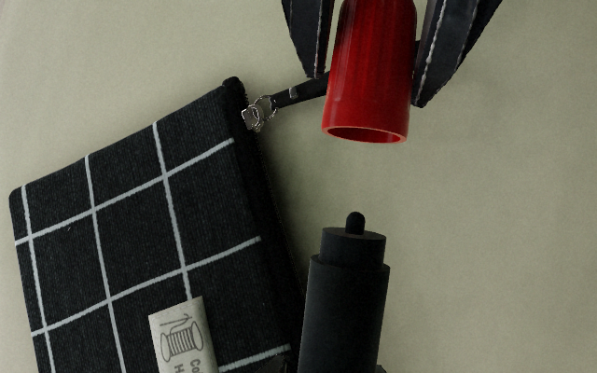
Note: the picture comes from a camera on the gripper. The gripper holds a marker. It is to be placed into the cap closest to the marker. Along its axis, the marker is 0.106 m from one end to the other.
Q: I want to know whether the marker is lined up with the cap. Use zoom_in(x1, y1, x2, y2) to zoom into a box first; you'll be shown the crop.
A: zoom_in(227, 3, 597, 373)
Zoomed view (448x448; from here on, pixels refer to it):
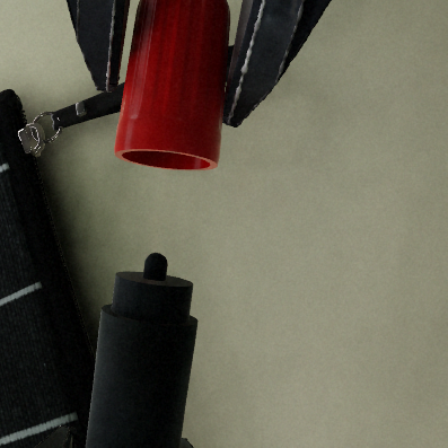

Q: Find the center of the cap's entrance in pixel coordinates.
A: (165, 160)

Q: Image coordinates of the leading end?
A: (157, 252)

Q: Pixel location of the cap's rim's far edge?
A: (164, 167)

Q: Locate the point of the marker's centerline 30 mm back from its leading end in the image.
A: (138, 402)

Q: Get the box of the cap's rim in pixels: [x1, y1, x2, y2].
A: [121, 150, 210, 169]

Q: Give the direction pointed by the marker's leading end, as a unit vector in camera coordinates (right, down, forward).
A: [0.12, -0.99, -0.09]

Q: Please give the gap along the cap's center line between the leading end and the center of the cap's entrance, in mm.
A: 16.9 mm

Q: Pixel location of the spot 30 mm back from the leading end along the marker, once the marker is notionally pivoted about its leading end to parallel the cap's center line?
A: (138, 408)

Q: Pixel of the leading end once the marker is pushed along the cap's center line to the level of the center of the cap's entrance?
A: (167, 167)

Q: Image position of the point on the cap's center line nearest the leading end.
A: (154, 249)

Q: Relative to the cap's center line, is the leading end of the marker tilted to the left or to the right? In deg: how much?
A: 0°

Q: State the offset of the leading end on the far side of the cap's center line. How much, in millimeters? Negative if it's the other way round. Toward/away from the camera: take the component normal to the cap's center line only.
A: 7.1

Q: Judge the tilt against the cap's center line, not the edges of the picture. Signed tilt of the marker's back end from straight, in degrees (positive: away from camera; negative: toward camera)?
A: +10°

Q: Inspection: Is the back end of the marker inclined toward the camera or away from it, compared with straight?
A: The back end is inclined 10° away from the camera.
